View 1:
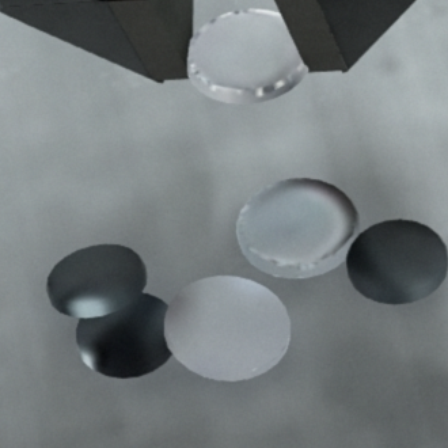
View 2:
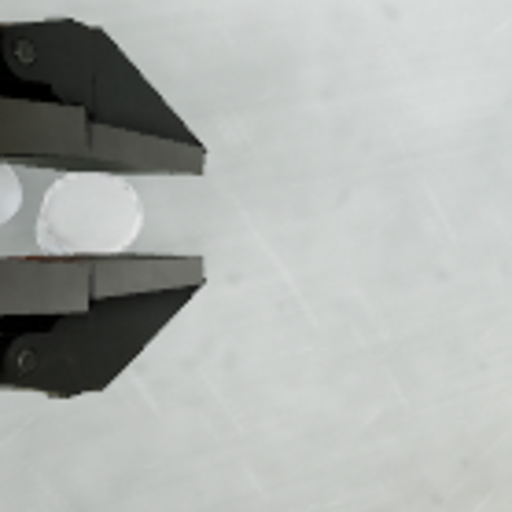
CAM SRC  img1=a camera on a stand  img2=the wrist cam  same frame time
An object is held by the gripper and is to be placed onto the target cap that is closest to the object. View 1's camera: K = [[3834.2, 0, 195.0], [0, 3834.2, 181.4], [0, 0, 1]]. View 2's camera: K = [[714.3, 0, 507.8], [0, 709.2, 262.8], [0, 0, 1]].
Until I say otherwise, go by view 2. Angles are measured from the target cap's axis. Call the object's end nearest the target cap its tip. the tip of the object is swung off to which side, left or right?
left
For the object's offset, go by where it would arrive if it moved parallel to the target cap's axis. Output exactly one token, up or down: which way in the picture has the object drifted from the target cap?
up
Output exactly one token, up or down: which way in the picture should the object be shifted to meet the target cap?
down
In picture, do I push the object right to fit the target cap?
No
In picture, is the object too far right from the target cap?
Yes
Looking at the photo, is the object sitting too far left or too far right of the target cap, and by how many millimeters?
Too far right, 9.0 mm
